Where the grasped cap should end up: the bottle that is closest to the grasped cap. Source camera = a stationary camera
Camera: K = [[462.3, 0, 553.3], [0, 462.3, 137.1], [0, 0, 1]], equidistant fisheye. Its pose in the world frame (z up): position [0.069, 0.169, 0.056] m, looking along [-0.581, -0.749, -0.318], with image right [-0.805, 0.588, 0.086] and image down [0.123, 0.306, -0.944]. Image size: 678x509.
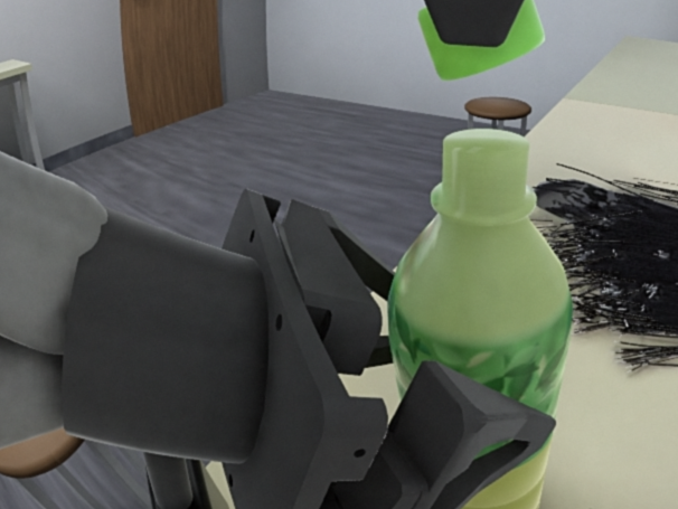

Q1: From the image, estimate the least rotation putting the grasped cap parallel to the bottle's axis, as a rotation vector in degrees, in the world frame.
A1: [-11, -21, 0]
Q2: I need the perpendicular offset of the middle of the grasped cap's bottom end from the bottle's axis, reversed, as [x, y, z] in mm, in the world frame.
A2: [0.3, -0.4, 0.0]
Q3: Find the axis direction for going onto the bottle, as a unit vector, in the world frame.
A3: [0.00, 0.00, -1.00]
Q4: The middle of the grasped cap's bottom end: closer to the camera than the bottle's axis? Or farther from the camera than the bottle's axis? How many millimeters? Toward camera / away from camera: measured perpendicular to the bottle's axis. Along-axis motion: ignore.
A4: 0.2 mm closer
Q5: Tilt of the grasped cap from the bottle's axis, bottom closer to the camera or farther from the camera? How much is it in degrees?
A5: 1° farther
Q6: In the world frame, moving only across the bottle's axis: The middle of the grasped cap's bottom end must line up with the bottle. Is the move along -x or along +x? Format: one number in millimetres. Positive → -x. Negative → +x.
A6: -0.3
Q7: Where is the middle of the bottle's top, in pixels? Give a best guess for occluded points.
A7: (486, 141)
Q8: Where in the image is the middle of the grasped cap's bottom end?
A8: (492, 57)
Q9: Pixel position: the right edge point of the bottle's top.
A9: (530, 143)
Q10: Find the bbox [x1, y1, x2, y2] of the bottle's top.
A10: [443, 128, 529, 157]
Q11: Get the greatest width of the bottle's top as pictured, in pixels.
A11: 86
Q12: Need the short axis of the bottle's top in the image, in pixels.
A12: 29
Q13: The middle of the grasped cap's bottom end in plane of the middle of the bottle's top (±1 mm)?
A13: No
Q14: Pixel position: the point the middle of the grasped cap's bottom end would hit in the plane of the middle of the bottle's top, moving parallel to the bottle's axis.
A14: (488, 141)
